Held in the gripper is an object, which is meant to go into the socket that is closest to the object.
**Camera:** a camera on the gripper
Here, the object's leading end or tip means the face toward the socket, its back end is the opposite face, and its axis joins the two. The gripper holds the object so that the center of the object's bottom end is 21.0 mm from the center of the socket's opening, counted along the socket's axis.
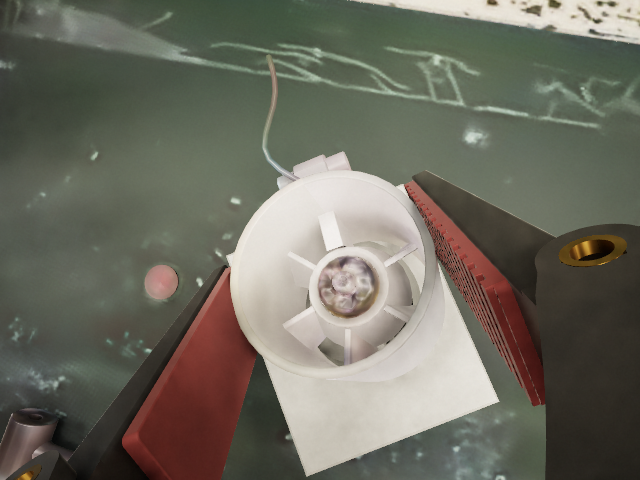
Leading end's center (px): [368, 304]
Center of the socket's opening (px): [354, 305]
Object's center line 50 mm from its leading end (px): [330, 270]
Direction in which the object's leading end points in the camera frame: [0.32, 0.32, 0.89]
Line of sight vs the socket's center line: 2°
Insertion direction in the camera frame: [0.08, 0.12, 0.99]
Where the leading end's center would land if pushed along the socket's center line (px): [367, 303]
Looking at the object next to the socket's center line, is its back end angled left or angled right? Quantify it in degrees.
Left, 14°
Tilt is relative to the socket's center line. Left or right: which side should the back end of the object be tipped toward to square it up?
Right
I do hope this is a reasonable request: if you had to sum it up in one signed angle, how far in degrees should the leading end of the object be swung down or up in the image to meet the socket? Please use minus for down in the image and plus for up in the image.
+12°
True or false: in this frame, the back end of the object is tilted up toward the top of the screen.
True
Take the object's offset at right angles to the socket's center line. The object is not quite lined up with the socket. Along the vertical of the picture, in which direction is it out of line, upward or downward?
Upward
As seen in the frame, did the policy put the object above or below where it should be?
Above
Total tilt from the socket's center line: 19°
